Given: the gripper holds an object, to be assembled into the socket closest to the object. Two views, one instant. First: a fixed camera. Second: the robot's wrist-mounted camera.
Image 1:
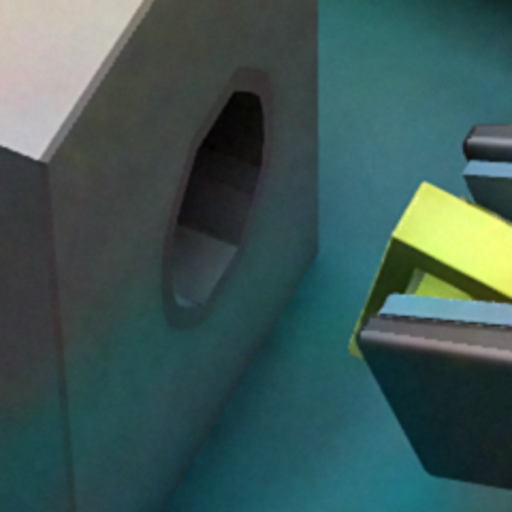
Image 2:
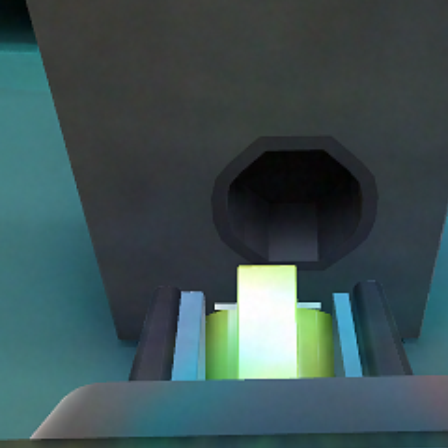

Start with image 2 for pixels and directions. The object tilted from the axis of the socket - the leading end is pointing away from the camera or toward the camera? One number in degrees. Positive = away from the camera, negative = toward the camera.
-12
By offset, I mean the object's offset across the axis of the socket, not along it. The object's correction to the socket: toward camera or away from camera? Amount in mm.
Away from camera, 6.3 mm.
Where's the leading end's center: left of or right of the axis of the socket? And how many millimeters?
4.3 mm left
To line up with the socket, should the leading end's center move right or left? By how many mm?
4.3 mm right
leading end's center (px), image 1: (383, 267)
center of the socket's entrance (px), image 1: (218, 200)
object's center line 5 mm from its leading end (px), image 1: (425, 288)
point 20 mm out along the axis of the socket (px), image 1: (382, 264)
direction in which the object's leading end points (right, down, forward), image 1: [-0.88, -0.46, 0.12]
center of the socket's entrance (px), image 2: (294, 209)
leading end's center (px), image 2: (267, 299)
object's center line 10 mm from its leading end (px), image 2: (268, 364)
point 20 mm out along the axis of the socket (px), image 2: (296, 310)
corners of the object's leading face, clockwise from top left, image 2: (237, 264), (296, 263), (293, 329), (243, 329)
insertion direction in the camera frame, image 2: [0.01, -0.81, 0.59]
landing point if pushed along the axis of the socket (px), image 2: (267, 185)
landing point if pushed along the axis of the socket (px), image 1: (199, 194)
